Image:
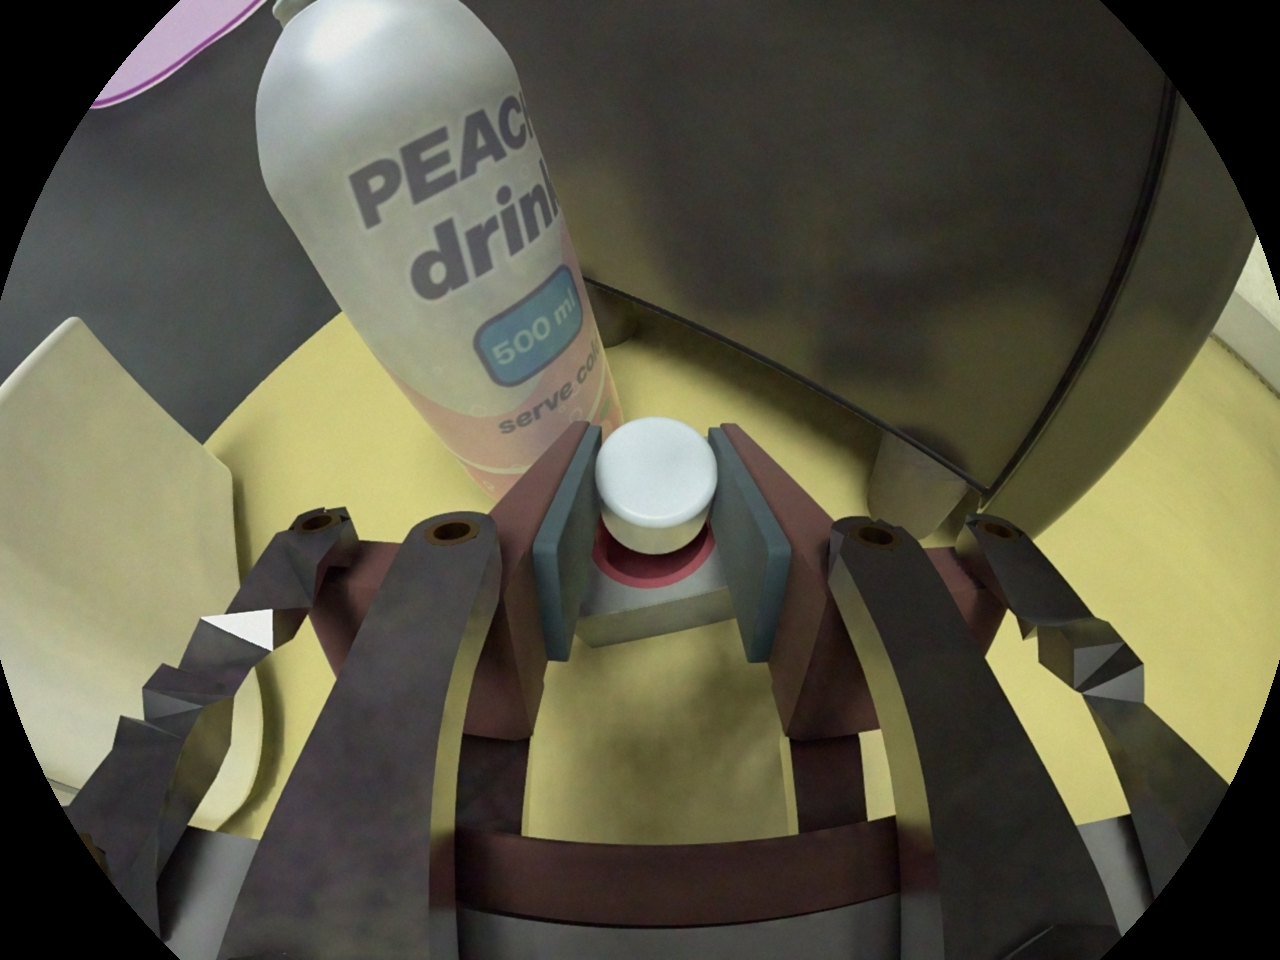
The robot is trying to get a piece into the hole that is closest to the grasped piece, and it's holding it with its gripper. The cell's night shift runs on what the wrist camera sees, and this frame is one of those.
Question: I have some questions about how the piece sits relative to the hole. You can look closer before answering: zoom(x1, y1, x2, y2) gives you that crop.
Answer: zoom(560, 410, 820, 670)
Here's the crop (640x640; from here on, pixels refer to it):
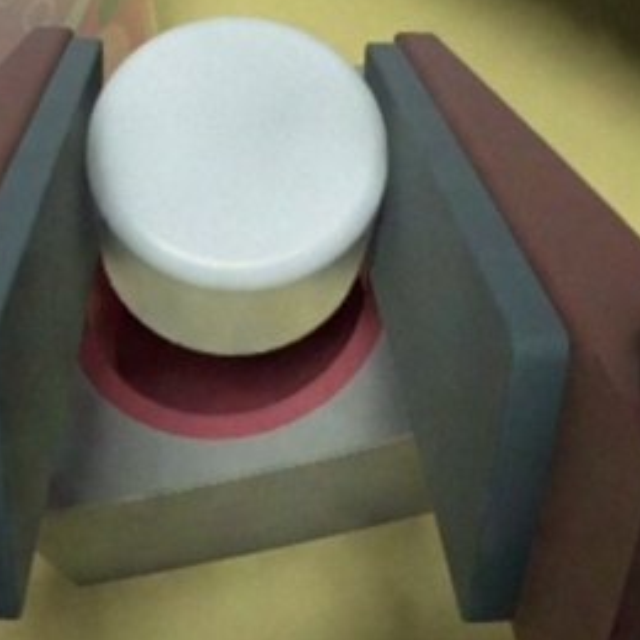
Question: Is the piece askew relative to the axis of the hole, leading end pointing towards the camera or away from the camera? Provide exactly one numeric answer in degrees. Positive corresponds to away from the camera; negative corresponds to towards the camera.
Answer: 13
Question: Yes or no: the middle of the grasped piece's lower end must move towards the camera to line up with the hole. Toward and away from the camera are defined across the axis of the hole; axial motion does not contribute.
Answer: No
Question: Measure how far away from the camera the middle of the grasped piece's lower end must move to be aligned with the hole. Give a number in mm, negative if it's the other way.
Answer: 1
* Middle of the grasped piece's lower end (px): x=232, y=226
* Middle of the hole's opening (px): x=224, y=283
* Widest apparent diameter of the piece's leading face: 265 px
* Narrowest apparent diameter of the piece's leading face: 246 px
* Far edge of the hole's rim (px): x=189, y=174
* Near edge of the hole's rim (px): x=265, y=407
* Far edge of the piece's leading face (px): x=197, y=112
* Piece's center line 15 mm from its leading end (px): x=236, y=163
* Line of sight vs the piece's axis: 21°
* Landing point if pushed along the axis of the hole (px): x=249, y=282
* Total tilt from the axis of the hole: 15°
